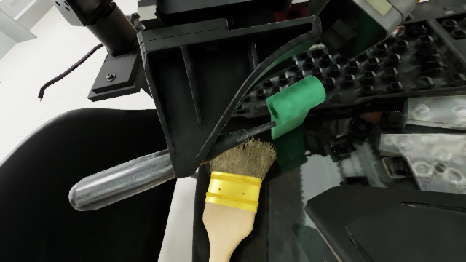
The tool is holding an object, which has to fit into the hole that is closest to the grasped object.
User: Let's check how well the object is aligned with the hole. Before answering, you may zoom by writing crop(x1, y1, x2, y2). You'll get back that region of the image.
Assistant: crop(210, 70, 310, 170)
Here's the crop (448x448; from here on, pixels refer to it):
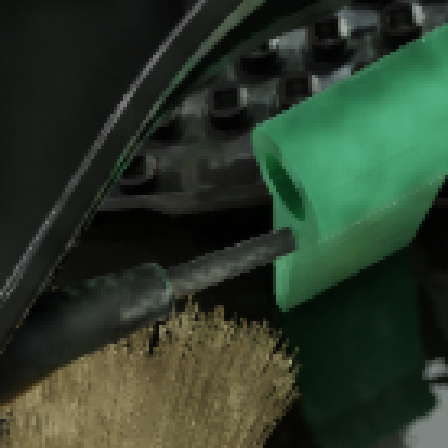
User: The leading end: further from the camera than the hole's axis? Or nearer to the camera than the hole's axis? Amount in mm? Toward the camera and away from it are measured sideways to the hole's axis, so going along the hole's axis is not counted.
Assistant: Can't tell exactly from this view: probably between 10 mm nearer and 0 mm. A closer look or another angle would help.
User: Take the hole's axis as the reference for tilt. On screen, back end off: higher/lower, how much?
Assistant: Higher, 8°
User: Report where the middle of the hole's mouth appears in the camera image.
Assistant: (284, 186)
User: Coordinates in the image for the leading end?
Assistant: (291, 238)
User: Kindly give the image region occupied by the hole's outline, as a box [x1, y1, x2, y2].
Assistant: [264, 151, 305, 221]
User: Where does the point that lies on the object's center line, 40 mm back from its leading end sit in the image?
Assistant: (65, 325)
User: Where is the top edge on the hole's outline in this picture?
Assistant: (265, 152)
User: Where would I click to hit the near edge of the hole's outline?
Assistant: (292, 181)
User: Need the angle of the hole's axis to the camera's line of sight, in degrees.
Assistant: 77 degrees
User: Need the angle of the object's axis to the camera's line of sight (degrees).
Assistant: 76 degrees
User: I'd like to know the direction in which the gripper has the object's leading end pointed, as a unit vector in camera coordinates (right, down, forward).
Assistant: [0.93, -0.36, 0.01]
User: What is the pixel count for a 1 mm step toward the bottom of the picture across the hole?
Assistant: 5.9
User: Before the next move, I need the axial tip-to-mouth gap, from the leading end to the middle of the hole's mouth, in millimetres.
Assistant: 4 mm
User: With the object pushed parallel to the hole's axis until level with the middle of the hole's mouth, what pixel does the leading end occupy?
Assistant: (311, 227)
